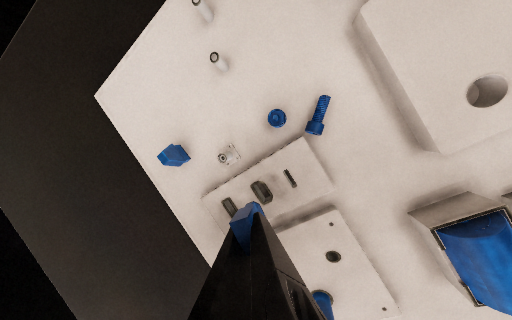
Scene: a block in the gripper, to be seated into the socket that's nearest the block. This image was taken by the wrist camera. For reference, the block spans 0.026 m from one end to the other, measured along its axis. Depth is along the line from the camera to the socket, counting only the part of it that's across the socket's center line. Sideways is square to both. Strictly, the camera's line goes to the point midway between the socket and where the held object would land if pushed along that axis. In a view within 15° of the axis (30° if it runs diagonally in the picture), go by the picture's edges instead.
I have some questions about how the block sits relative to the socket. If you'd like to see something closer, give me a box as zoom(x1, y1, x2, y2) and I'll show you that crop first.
zoom(210, 170, 310, 270)
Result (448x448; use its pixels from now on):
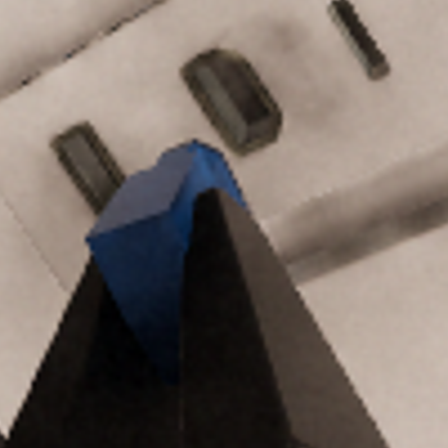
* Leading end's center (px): x=212, y=191
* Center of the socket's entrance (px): x=235, y=100
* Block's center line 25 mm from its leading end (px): x=164, y=298
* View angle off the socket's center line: 26°
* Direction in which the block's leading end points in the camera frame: [0.24, -0.18, 0.95]
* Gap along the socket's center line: 31.3 mm
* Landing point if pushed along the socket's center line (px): x=247, y=107
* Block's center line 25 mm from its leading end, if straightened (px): x=166, y=303
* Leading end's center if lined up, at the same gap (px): x=197, y=181
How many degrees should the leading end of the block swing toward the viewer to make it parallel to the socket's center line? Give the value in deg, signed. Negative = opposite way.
+1
